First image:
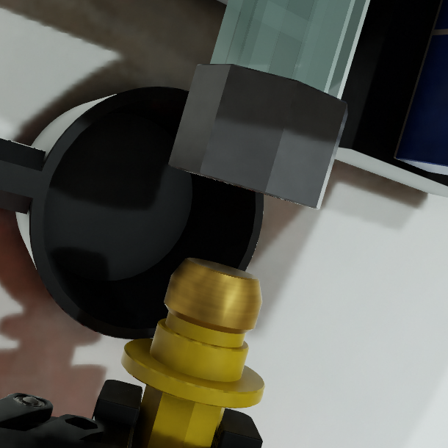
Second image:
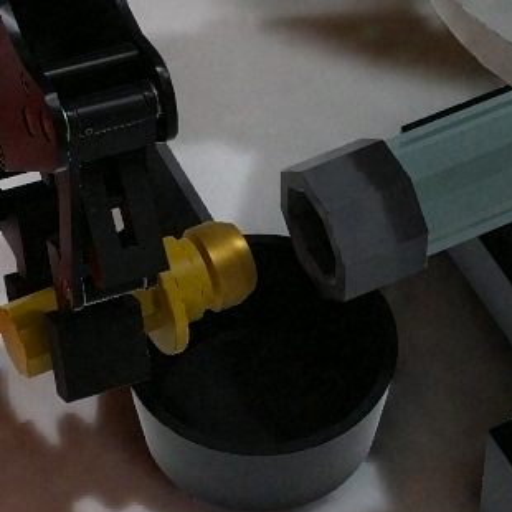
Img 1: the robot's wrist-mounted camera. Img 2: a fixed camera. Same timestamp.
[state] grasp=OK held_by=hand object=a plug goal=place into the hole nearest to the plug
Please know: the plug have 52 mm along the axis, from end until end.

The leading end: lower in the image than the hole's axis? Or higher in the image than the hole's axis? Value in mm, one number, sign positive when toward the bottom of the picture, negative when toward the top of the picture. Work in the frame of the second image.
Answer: -1.6

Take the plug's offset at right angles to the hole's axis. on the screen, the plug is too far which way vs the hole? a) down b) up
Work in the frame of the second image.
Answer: b

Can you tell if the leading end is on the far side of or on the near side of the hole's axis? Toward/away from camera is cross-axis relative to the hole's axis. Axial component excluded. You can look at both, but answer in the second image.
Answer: Near side

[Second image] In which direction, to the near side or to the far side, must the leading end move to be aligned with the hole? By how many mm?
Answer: Far side, 0.8 mm

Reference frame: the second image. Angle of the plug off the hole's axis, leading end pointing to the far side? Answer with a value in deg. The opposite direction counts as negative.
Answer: +1

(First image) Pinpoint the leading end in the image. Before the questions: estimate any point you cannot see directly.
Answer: [222, 268]

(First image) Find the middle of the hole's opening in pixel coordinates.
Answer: [245, 188]

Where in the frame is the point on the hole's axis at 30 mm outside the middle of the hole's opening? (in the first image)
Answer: [201, 335]

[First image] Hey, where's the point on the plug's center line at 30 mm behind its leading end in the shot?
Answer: [180, 418]

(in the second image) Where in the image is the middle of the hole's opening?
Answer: [311, 236]

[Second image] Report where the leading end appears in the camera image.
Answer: [241, 255]

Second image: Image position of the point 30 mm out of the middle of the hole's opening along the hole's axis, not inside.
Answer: [182, 287]

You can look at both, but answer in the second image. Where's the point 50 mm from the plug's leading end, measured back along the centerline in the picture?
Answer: [21, 339]

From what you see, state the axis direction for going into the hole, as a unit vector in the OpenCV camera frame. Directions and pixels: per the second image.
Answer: [0.87, -0.36, 0.32]

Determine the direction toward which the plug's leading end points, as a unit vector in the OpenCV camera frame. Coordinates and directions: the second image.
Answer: [0.87, -0.35, 0.34]

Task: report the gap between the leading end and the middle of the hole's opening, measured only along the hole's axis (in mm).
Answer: 15.9 mm

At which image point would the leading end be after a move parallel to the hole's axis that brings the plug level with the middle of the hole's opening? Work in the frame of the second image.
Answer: [309, 228]

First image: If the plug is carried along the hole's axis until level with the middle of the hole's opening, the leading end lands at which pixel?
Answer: [245, 188]

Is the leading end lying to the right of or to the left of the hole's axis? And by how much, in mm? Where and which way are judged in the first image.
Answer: Right, 0.2 mm
